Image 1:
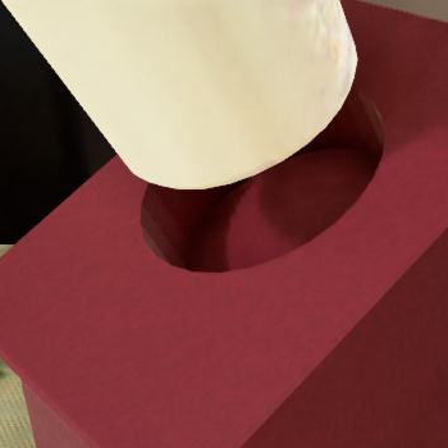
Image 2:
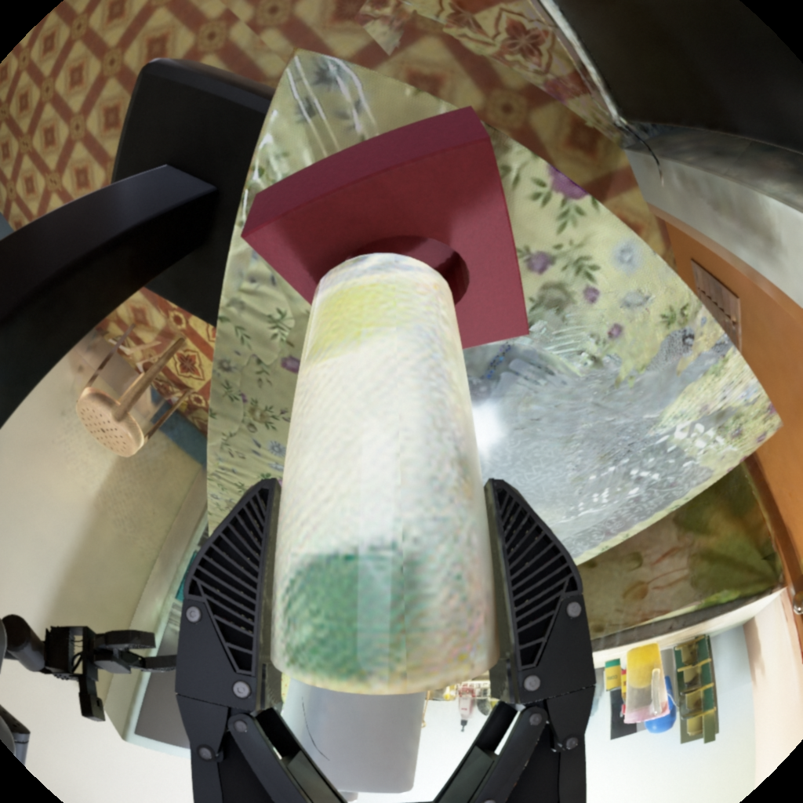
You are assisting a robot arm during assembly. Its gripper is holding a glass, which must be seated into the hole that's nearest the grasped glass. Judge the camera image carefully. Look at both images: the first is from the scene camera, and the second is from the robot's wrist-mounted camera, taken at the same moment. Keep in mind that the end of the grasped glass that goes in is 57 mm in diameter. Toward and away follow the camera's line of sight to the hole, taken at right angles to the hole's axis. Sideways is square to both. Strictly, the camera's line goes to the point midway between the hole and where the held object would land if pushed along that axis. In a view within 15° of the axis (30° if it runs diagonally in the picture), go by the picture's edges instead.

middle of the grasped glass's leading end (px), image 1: (241, 107)
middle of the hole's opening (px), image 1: (259, 169)
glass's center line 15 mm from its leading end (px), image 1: (211, 50)
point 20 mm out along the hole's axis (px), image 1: (218, 100)
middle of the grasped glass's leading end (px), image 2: (383, 299)
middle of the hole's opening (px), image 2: (403, 285)
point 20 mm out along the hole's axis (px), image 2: (405, 322)
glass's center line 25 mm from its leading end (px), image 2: (382, 350)
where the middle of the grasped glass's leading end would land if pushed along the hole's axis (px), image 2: (382, 280)
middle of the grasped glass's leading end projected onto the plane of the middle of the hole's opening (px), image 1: (261, 141)
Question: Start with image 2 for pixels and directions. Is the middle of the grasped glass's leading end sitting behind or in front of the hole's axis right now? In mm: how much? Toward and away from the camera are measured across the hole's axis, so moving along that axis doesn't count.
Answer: 4 mm in front
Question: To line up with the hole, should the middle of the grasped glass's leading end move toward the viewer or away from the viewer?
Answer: away
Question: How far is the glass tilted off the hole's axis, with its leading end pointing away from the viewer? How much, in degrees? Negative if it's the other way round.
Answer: 1.0
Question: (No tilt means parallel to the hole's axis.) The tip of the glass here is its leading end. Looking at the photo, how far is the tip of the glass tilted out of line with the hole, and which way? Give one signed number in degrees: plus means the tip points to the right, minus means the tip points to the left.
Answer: 1.9°
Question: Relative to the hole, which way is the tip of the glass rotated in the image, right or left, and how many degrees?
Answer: Right, 1.9 degrees
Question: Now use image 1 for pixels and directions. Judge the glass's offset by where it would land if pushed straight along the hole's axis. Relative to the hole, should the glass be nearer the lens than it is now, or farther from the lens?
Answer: Nearer
